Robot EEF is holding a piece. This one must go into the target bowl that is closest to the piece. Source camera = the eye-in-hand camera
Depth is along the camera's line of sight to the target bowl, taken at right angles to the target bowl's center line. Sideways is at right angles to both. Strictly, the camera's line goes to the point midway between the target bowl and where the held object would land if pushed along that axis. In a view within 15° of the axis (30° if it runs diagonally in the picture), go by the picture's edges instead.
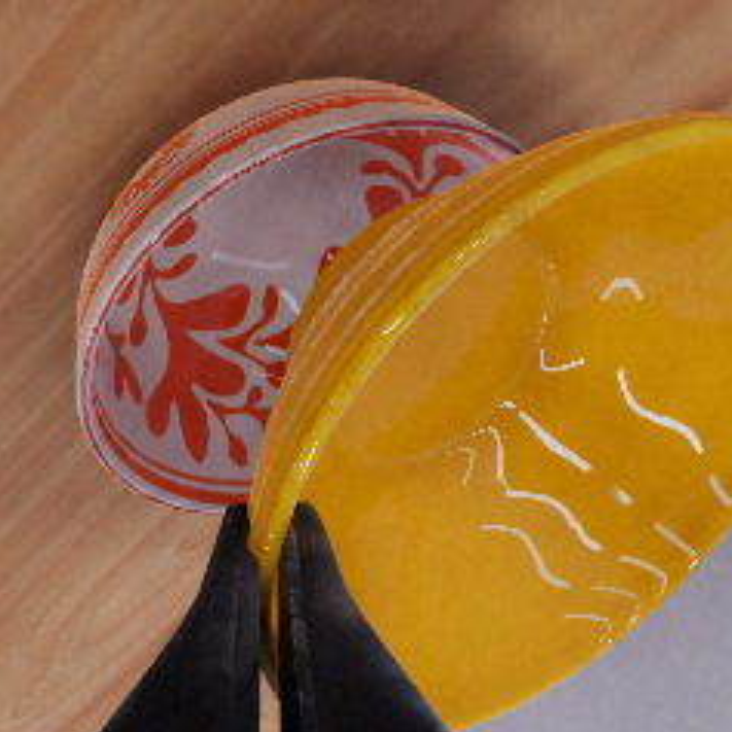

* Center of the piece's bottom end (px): (407, 321)
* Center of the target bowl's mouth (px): (333, 343)
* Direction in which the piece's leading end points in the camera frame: [-0.53, -0.57, 0.63]
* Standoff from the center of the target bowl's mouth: 24 mm
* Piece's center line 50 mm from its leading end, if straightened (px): (530, 514)
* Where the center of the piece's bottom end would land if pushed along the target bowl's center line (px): (358, 245)
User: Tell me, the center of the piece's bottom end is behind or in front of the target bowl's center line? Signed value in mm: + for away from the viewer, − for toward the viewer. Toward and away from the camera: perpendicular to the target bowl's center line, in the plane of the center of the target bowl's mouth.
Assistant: -23
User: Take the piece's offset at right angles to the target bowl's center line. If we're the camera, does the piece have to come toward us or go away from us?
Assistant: away from us
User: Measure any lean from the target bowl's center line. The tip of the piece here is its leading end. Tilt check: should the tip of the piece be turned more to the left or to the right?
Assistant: right
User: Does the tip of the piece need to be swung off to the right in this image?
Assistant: Yes.
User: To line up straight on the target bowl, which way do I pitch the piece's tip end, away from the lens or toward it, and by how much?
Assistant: Toward the lens, 2.1°
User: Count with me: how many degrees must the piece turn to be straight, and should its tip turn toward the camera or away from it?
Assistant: 2.1 degrees, toward the camera.
